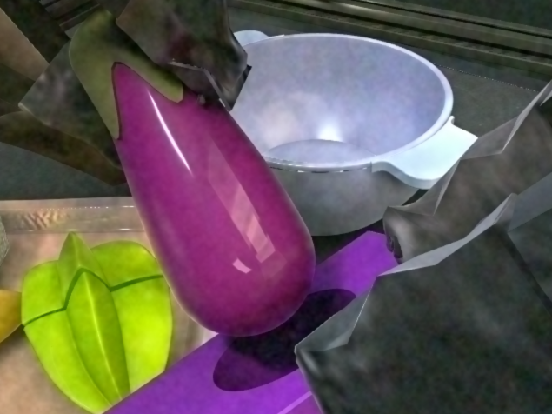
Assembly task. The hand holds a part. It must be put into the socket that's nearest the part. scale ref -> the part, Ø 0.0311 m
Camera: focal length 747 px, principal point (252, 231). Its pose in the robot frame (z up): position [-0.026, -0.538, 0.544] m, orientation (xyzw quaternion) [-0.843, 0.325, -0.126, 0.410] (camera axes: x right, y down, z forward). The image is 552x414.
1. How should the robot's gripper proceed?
Swing the part's back end 3 deg left and 12 deg towards the camera, pivoting on its leading end. Then slide it straight in.
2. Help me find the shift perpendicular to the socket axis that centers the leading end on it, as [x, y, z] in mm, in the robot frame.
[0.2, -0.4, 0.3]
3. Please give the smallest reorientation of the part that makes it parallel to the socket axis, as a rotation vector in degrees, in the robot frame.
[10, -6, 6]
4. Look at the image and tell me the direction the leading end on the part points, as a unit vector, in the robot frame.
[-0.02, -0.70, -0.72]
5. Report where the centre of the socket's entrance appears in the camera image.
(283, 336)
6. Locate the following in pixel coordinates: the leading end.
(275, 326)
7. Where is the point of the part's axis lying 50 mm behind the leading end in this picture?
(161, 115)
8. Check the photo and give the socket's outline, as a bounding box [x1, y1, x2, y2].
[213, 288, 357, 391]
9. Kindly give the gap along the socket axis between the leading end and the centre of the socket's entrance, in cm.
0.3 cm
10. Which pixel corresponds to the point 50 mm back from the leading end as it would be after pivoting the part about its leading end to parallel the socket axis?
(148, 119)
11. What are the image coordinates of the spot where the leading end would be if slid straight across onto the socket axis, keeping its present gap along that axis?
(277, 326)
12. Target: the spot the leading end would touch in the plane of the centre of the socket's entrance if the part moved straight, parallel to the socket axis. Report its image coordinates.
(282, 337)
